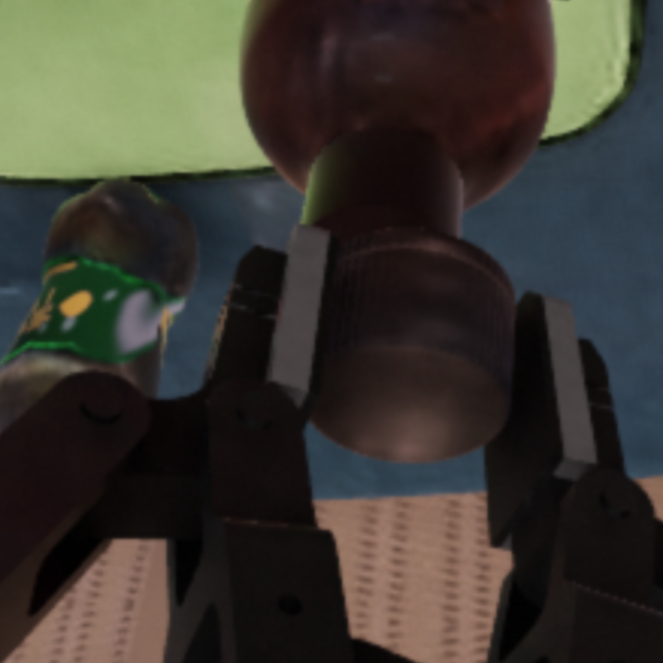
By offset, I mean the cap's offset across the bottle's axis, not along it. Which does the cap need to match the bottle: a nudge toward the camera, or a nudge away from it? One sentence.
It needs a nudge away from the camera.

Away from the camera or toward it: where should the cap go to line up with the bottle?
Away from it

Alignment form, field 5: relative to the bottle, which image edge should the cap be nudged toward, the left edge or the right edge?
Left edge

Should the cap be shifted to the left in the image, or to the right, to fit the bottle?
It should be shifted to the left.
